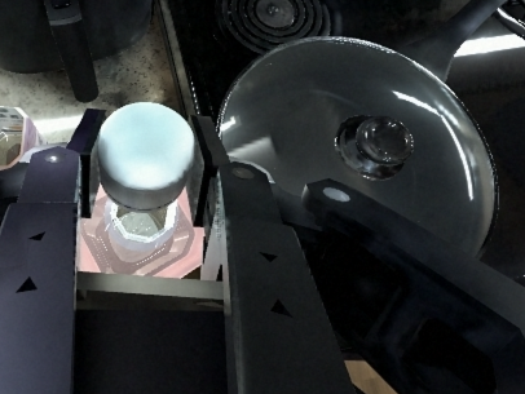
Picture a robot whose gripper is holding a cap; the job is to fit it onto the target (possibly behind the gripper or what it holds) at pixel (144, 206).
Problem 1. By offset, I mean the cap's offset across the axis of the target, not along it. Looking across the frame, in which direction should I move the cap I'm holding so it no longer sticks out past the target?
To the right.
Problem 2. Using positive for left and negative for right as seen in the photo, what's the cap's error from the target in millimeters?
+0.9 mm
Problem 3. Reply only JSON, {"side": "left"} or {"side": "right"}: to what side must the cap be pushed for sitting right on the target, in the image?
{"side": "right"}
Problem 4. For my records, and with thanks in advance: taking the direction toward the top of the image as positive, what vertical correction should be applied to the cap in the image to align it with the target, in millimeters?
-11.3 mm
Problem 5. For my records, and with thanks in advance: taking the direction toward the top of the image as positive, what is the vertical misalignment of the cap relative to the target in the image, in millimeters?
+11.3 mm
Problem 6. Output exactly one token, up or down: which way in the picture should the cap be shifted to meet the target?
down
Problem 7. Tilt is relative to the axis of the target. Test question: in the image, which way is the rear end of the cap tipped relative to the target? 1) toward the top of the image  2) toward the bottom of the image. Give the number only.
1
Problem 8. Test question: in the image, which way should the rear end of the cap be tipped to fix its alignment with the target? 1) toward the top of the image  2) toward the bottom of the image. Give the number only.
2
